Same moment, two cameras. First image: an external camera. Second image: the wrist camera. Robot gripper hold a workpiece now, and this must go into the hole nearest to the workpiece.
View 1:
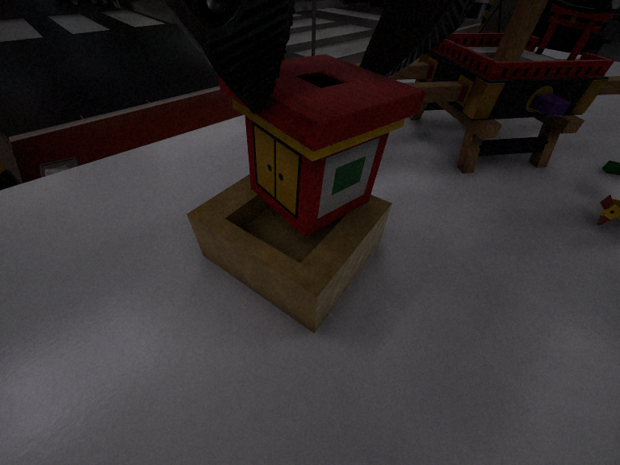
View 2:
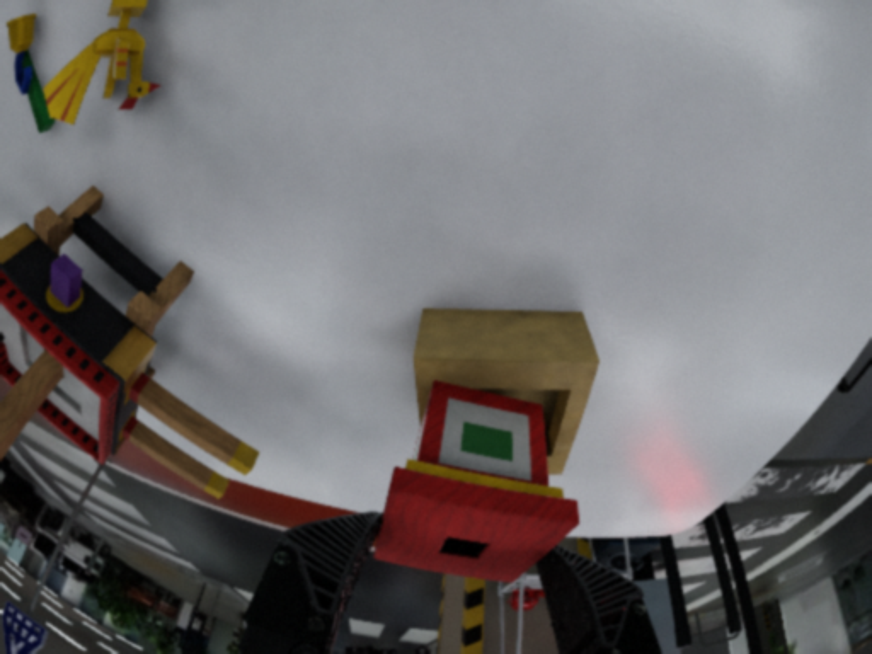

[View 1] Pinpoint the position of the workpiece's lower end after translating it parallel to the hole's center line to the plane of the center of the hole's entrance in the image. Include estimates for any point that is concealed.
(309, 198)
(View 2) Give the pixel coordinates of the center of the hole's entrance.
(508, 426)
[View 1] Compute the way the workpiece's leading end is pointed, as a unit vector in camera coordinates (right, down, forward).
[-0.08, 0.70, 0.71]
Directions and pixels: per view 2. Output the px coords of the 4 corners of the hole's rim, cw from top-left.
(455, 387), (571, 389), (551, 456), (455, 455)
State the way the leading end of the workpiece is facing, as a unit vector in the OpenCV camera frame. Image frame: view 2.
[0.13, -0.56, 0.82]
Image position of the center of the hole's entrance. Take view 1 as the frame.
(291, 212)
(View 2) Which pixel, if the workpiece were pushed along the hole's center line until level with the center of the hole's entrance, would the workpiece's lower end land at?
(474, 424)
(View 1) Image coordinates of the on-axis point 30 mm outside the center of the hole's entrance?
(289, 170)
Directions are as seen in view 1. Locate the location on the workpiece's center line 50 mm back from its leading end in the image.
(318, 117)
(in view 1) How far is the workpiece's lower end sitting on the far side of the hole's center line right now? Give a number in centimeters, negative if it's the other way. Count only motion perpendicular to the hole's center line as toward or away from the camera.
1.37
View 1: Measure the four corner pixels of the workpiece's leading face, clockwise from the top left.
(250, 188), (313, 164), (368, 202), (304, 238)
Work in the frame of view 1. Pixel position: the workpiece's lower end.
(309, 195)
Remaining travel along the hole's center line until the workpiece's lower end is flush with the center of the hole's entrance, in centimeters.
0.23 cm
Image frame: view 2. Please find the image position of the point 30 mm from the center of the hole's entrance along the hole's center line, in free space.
(511, 474)
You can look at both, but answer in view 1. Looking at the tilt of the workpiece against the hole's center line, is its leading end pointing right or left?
left
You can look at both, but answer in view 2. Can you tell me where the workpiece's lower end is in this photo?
(474, 427)
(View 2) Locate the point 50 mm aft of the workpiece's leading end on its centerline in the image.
(467, 512)
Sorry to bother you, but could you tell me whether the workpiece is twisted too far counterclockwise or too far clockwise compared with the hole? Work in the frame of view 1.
Clockwise
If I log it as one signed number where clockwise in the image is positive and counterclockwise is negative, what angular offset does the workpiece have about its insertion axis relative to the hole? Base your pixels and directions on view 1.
13.7°
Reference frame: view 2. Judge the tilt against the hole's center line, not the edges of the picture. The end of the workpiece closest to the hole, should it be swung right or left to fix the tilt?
It should be swung left.
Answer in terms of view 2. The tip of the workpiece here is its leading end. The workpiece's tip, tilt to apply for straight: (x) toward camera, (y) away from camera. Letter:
x
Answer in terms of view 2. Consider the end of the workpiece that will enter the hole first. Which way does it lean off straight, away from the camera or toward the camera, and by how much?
Away from the camera, 2.5°
